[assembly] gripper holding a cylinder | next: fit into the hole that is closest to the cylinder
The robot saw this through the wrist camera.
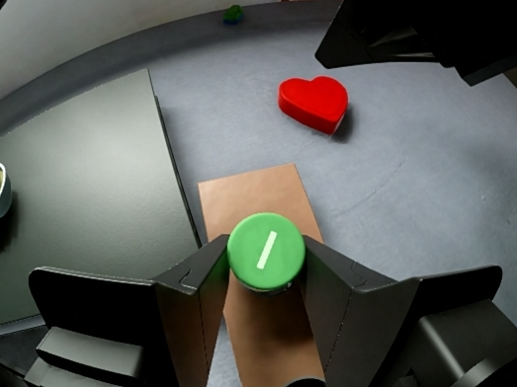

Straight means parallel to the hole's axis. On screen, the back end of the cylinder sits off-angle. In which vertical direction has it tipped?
Down
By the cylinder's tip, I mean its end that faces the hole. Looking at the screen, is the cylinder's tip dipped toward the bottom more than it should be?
No
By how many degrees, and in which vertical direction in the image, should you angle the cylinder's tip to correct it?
5° down
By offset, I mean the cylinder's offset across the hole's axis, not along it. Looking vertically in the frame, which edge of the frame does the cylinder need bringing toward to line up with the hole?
The bottom edge
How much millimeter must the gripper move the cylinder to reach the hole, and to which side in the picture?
2.9 mm to the right
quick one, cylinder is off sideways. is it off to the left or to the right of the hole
to the left
